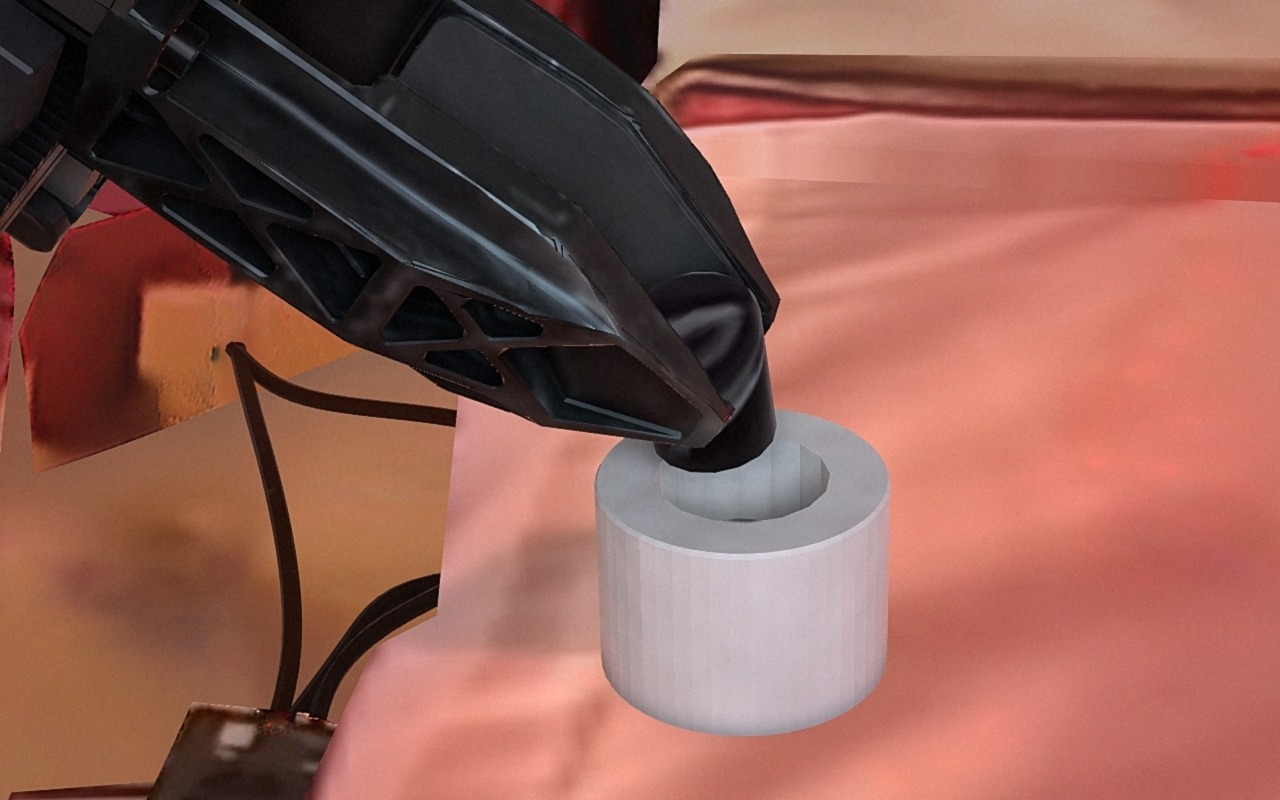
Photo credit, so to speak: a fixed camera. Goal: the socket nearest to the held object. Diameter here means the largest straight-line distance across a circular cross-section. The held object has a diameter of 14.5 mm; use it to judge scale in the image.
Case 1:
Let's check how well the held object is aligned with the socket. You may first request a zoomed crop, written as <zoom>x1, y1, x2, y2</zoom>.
<zoom>490, 270, 850, 630</zoom>
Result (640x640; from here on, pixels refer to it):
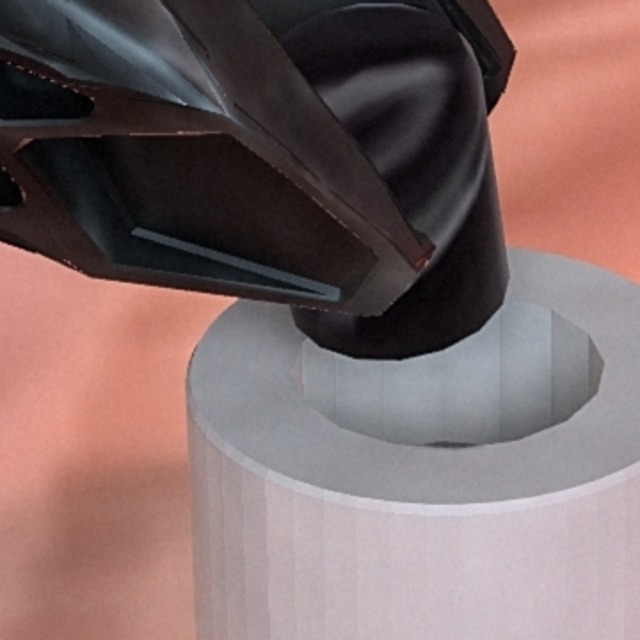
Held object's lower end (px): [398, 288]
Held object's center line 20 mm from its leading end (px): [359, 46]
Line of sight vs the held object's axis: 51°
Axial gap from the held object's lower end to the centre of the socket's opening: 6 mm
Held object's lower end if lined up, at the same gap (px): [447, 295]
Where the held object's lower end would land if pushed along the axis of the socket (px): [399, 360]
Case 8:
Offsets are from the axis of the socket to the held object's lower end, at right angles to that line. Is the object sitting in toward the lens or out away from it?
out
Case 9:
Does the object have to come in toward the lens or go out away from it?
in
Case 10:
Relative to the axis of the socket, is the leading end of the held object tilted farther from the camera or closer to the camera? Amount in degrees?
Farther, 10°
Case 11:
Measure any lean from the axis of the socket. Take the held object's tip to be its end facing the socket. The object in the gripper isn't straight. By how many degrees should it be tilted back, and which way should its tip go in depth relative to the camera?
10°, tip toward the camera
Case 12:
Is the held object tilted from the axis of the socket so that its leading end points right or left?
Right
